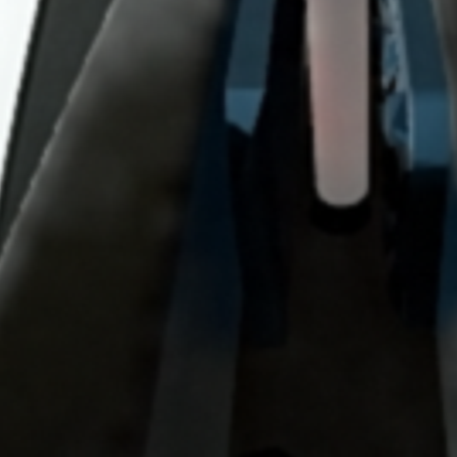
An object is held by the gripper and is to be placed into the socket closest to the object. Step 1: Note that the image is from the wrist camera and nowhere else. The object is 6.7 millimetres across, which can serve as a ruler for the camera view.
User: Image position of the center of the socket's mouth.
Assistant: [340, 212]
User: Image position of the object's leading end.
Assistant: [342, 189]
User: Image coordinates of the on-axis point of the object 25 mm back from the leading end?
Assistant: [338, 43]
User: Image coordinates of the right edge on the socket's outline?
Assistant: [371, 211]
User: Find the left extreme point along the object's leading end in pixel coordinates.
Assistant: [316, 189]
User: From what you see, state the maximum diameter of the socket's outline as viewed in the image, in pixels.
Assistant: 63 px
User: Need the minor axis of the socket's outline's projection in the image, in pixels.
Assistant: 44 px
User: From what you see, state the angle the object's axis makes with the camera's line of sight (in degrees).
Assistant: 42°
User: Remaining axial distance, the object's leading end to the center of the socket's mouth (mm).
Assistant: 2.3 mm
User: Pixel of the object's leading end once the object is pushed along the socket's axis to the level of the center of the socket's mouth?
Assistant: [342, 201]
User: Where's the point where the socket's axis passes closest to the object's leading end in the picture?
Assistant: [339, 200]
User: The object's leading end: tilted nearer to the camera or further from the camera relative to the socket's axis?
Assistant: further
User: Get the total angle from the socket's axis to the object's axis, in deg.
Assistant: 5°
